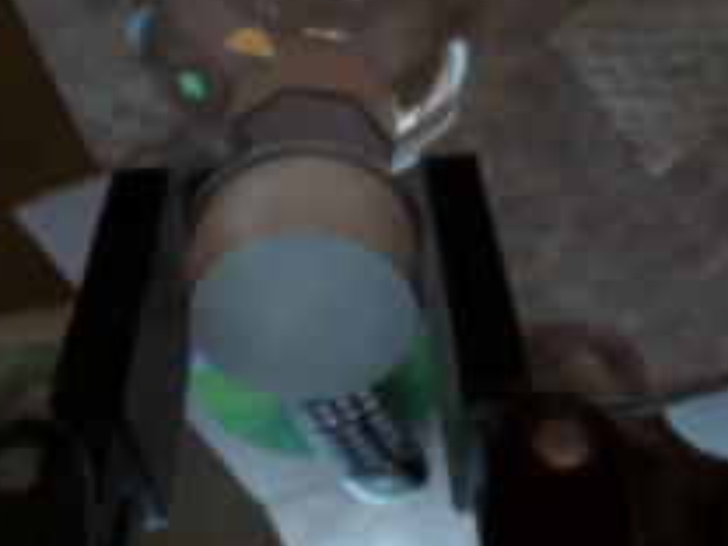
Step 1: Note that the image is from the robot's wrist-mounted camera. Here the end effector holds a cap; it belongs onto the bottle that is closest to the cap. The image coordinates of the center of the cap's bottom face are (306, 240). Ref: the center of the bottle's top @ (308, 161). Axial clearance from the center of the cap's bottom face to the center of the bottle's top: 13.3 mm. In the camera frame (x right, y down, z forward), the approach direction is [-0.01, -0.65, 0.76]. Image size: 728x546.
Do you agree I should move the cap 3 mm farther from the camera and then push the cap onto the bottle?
No. That move goes the wrong way. Shift the cap 3 mm closer to the camera. Then slide it straight on.
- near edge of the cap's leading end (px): (309, 139)
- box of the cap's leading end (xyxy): [188, 139, 424, 325]
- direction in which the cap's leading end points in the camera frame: [0.00, -0.63, 0.78]
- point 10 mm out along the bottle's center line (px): (307, 205)
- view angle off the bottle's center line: 34.8 degrees
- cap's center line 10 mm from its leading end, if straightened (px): (305, 293)
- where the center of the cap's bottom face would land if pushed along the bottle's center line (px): (308, 180)
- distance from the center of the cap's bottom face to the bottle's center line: 3 mm
